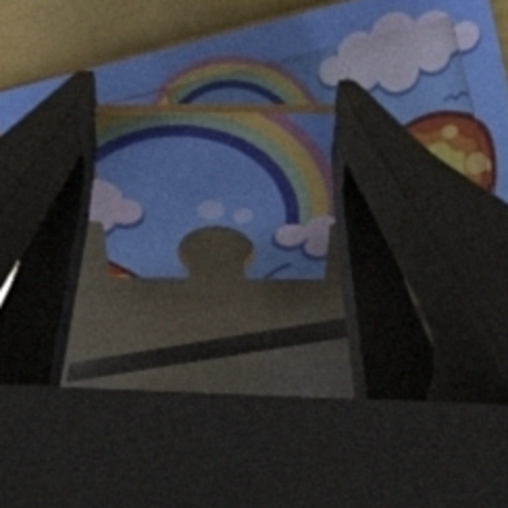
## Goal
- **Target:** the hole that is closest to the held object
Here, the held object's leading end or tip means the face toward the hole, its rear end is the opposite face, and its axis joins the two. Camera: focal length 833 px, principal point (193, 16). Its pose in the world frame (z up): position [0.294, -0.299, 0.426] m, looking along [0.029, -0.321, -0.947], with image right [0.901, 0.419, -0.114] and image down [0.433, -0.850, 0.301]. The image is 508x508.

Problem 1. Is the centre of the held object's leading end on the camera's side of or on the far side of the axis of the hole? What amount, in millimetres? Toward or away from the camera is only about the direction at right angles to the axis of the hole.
far side, 6 mm
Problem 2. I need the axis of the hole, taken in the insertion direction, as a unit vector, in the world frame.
[0.64, -0.71, -0.29]
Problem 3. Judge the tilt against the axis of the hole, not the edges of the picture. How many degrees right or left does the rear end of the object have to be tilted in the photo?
16° left.
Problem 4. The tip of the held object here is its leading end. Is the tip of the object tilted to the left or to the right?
The tip is tilted to the left.
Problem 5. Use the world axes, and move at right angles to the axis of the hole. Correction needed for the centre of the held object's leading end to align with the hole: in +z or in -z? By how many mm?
+z, 6 mm
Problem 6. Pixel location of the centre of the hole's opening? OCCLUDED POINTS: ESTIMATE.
(238, 344)
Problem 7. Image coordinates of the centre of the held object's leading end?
(216, 273)
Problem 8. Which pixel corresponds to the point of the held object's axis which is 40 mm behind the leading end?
(214, 119)
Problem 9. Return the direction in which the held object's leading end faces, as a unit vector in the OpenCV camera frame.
[0.03, 0.84, 0.55]
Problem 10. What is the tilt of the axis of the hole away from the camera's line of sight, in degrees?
38°
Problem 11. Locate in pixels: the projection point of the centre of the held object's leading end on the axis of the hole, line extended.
(218, 302)
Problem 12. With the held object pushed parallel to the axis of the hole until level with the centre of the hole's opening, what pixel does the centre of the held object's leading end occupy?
(236, 316)
